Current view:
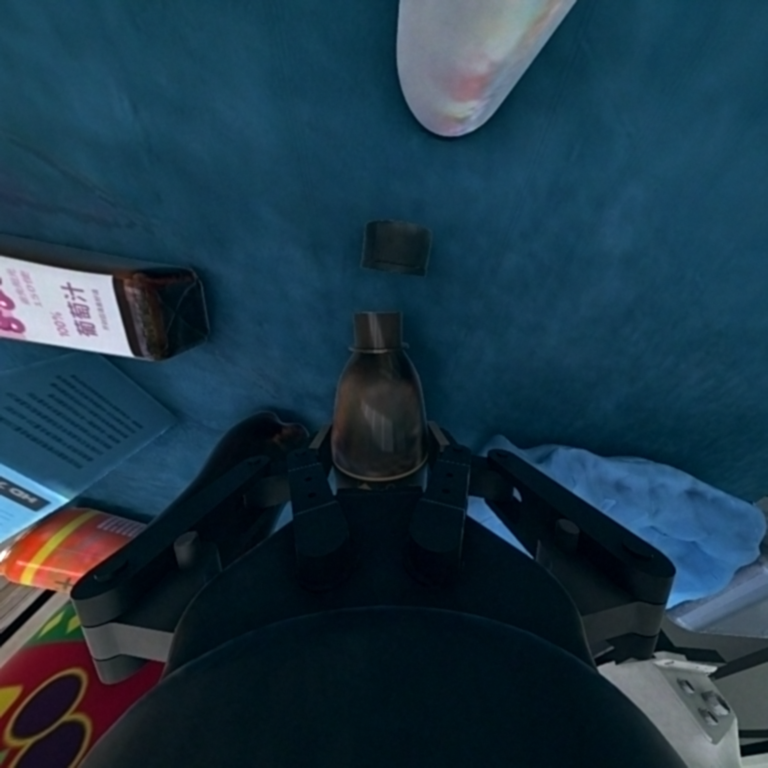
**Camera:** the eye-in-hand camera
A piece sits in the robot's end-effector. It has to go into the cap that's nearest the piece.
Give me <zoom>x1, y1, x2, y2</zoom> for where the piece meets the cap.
<zoom>230, 220, 510, 500</zoom>
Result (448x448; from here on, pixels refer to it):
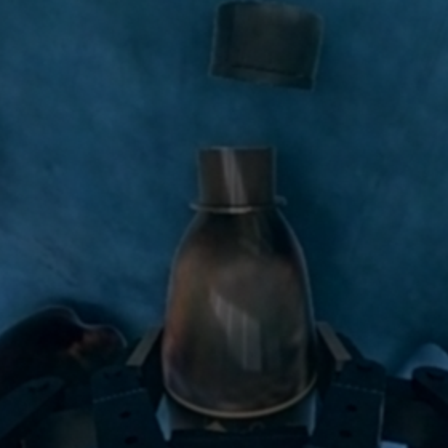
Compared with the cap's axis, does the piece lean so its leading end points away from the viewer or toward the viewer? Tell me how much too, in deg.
away, 8.5 degrees
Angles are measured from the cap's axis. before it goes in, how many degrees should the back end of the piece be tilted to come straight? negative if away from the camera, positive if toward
-8.5°
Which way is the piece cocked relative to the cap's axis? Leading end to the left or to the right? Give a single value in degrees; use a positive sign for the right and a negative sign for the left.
-8.8
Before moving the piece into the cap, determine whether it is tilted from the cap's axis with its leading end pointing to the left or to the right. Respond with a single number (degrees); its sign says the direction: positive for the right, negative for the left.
-8.8
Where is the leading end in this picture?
[236, 147]
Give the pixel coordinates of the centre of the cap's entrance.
[261, 83]
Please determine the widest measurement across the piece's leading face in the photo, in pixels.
79 px
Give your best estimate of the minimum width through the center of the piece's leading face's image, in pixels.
0 px
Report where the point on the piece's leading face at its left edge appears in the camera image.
[196, 148]
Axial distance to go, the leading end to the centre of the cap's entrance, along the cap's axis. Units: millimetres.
19.4 mm
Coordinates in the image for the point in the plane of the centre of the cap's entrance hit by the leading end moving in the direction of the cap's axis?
[244, 80]
